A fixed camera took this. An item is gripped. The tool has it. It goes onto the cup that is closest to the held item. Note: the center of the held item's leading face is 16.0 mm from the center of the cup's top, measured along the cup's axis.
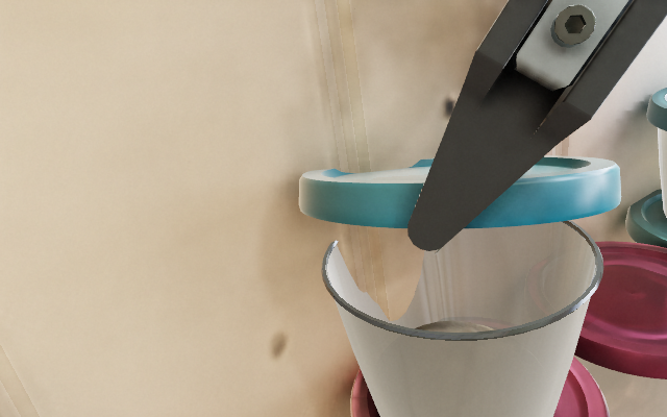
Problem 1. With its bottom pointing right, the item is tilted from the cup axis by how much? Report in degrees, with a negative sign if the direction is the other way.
-2
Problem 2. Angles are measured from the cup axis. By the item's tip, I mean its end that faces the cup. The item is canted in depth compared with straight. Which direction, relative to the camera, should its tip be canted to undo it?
Away from the camera
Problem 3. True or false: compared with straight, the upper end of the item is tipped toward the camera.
False
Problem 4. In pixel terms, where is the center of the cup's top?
(451, 248)
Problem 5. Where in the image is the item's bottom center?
(447, 198)
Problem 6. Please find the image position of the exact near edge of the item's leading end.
(451, 229)
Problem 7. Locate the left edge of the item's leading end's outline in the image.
(305, 202)
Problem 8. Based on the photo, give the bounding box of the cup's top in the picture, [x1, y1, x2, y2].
[320, 194, 604, 336]
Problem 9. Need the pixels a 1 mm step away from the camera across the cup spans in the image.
1.7
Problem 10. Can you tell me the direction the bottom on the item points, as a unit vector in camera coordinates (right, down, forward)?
[0.06, 0.99, 0.16]
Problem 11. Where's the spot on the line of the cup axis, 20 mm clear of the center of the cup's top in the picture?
(448, 184)
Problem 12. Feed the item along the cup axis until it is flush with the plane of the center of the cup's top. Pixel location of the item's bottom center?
(450, 249)
